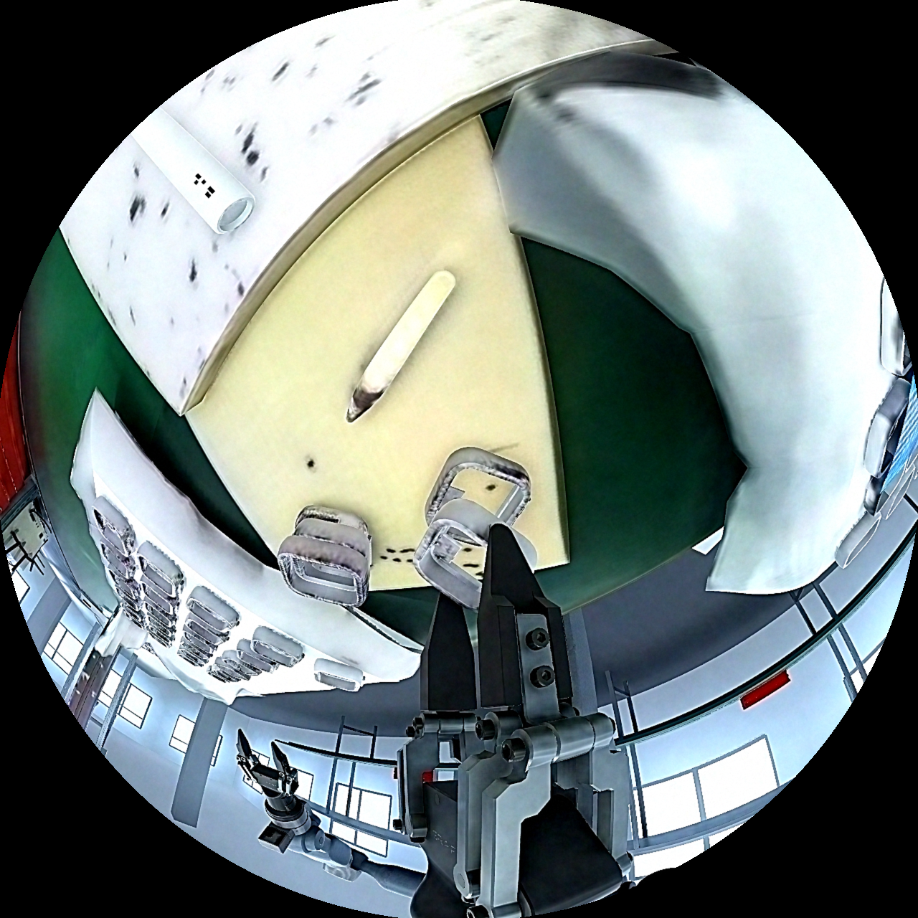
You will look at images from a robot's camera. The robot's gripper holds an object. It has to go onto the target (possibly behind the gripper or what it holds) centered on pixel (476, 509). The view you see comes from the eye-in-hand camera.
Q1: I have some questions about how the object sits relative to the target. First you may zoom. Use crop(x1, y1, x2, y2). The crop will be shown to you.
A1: crop(380, 430, 610, 660)
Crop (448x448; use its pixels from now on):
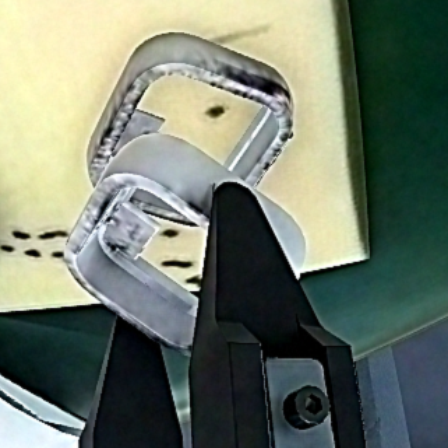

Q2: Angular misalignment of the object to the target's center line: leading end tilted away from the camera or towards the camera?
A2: Away

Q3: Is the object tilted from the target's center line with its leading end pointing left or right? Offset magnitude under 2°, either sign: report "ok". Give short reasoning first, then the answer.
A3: Leading end at [186, 239]
10 mm back along its center line: [164, 272]
If it were straight, that would be at [187, 276]
The difference has a component of 22.5 px left
At about 4.96 px/mm, that's 22.5 / 4.96 = 4.5 mm
Its tail end leans asin(4.5 / 10) = 27° that way, so its leading end points right
Answer: Right

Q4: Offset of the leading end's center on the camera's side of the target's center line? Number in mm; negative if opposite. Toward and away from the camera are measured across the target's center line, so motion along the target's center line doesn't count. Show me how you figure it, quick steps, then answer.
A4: Leading end at [186, 239], target at [188, 153]
Gap along the axis ≈ 25.6 mm
Pushed straight on, it lands at [184, 160]
Its miss has a component of 6.0 px away from the camera
Scale that way ≈ 3.08 px/mm
Offset = 6.0 / 3.08 = 1.9 mm
Answer: -1.9
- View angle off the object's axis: 52°
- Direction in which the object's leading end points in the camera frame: [0.47, -0.46, 0.75]
